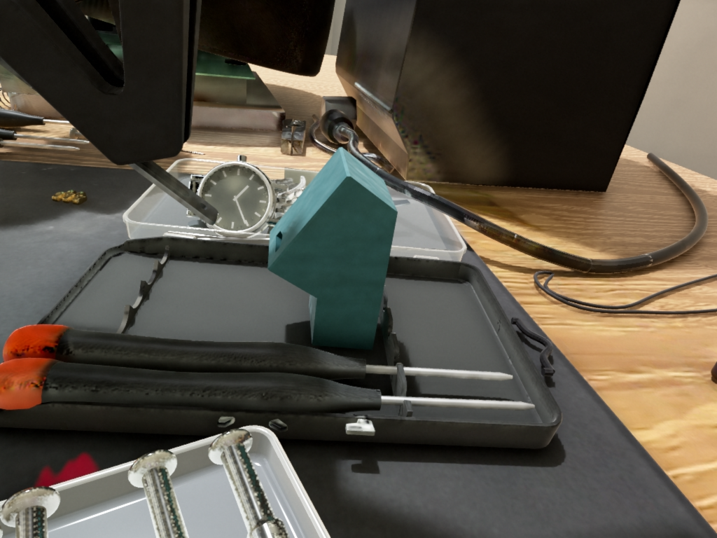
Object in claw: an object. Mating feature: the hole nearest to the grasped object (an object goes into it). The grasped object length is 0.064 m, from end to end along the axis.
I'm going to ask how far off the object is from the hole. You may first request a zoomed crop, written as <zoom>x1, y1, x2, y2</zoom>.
<zoom>110, 130, 300, 320</zoom>
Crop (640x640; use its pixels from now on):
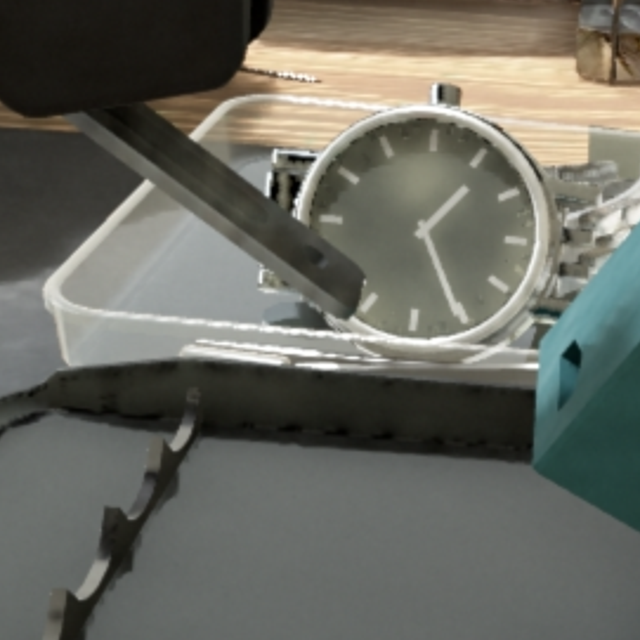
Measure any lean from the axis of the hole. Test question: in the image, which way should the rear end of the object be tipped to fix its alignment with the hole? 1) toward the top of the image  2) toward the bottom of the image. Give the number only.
2
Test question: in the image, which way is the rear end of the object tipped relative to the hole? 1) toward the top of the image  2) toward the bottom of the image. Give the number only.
1
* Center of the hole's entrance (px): x=570, y=369
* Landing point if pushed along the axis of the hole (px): x=531, y=402
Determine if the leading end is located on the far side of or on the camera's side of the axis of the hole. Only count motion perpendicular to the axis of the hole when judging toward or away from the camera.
Far side
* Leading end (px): x=358, y=298
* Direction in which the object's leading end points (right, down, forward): [0.68, 0.56, 0.47]
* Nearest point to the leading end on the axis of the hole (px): x=394, y=260
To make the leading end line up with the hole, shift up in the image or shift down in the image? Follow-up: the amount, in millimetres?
4 mm up
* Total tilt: 6°
